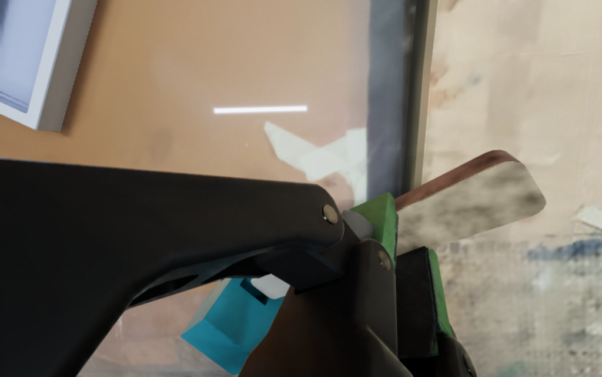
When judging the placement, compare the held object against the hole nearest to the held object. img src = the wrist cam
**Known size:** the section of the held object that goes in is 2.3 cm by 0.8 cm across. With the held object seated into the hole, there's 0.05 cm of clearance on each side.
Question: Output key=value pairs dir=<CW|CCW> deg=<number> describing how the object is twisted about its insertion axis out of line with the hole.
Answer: dir=CCW deg=5
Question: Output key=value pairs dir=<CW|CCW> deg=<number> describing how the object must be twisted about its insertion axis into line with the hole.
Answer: dir=CW deg=5
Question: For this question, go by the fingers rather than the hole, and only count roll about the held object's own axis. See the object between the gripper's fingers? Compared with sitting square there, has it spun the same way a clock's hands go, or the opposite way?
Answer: It has spun the opposite way to a clock's hands, by 12°.
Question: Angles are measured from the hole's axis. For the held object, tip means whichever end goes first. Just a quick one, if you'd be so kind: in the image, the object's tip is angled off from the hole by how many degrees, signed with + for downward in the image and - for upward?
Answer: -7°
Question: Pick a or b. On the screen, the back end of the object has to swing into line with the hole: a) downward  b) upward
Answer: b
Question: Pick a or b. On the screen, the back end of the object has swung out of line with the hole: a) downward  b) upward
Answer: a
